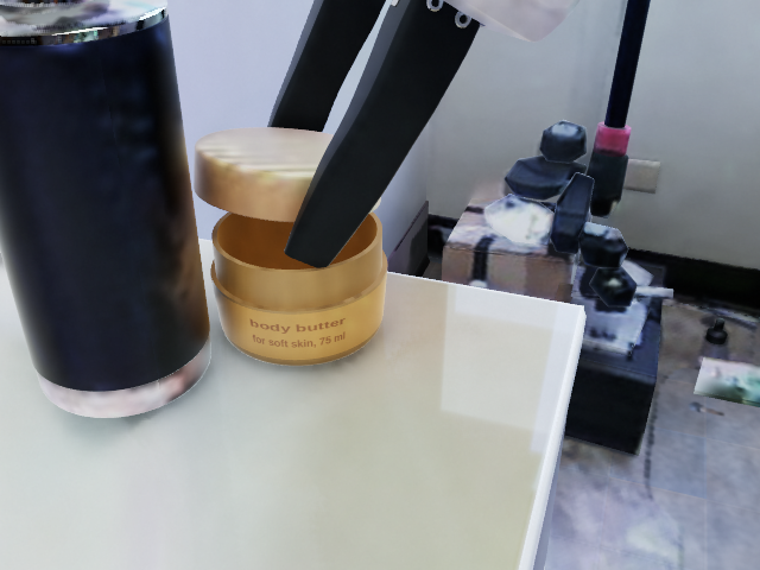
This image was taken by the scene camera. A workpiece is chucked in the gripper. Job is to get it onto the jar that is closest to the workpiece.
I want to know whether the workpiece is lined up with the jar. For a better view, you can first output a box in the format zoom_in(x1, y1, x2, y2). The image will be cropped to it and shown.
zoom_in(140, 70, 440, 370)
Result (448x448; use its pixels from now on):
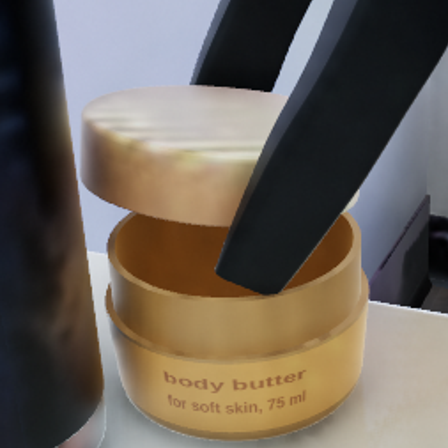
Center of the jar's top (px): (234, 237)
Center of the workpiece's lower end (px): (221, 182)
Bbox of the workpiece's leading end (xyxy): [80, 144, 357, 228]
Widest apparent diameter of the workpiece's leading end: 278 px
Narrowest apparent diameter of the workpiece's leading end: 81 px
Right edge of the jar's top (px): (361, 230)
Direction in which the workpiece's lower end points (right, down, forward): [-0.11, 0.92, 0.39]
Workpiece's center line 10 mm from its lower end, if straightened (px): (219, 146)
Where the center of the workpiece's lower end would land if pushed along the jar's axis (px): (223, 218)
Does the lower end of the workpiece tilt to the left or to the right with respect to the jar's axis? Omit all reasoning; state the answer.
Left
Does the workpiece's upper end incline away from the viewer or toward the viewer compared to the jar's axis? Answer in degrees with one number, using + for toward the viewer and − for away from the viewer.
-7.8
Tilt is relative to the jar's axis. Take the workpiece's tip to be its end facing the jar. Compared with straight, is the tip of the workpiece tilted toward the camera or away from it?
The tip is tilted 7.8° toward the camera.
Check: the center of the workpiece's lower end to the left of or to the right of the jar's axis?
Left
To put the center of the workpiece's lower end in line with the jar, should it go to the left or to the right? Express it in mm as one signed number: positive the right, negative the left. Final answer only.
3
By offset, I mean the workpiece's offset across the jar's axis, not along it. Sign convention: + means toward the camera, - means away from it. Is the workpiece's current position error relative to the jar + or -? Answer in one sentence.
The error is -.
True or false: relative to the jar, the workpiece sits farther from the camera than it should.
True
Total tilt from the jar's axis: 10.4°
